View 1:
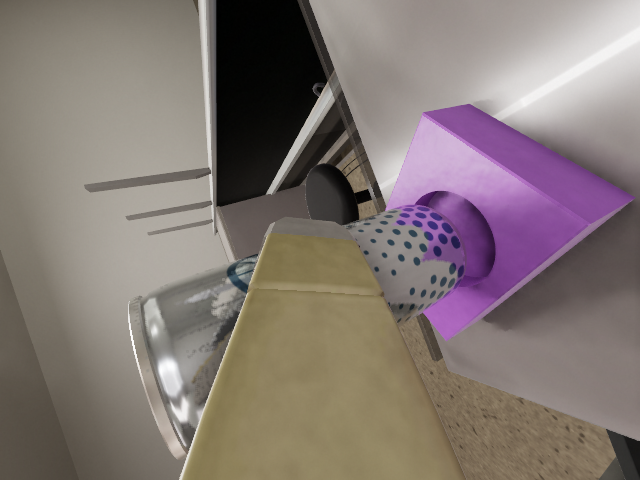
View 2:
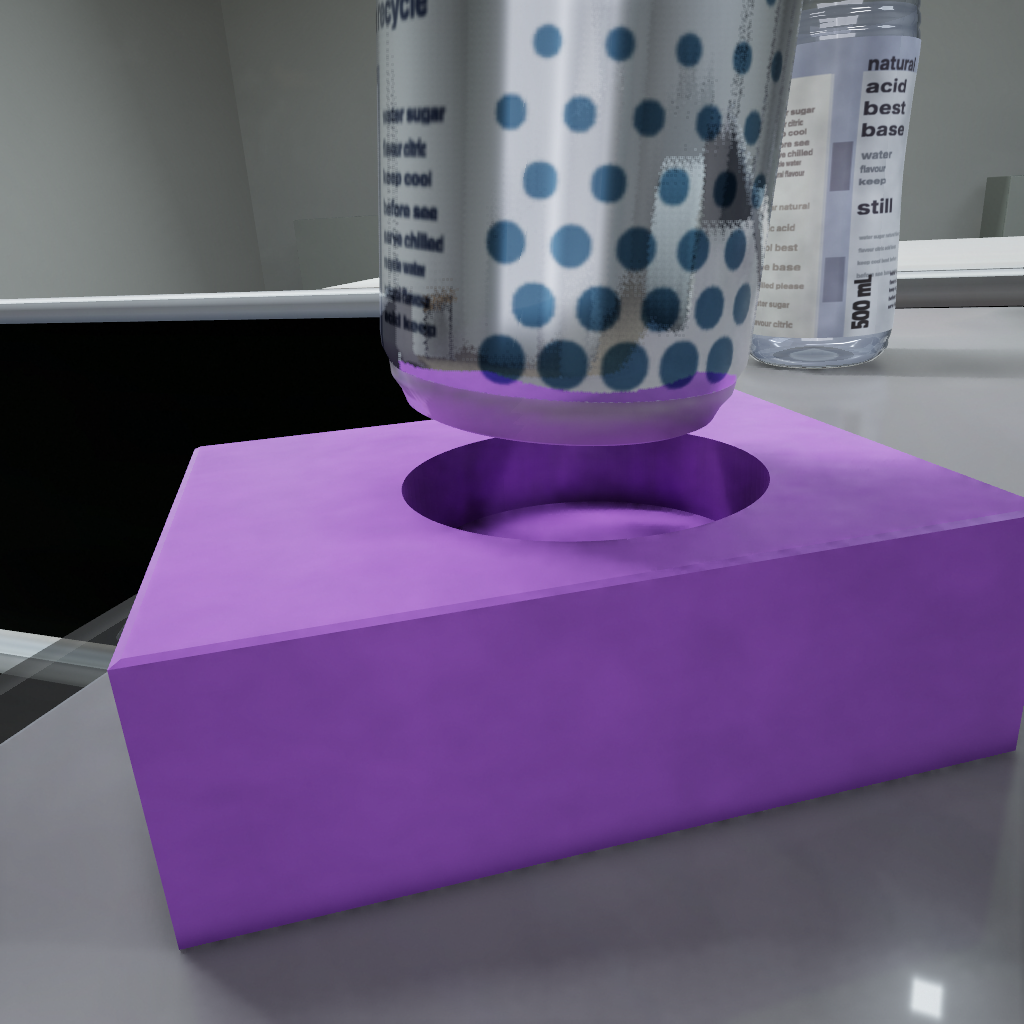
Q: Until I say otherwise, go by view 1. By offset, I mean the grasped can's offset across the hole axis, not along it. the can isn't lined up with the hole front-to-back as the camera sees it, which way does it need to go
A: forward, toward the camera
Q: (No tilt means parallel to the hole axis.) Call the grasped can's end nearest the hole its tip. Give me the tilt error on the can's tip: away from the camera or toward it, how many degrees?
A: Away from the camera, 6.1°
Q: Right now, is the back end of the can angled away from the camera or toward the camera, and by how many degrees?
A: Toward the camera, 6.1 degrees
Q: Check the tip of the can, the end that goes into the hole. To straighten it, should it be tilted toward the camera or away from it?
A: Toward the camera
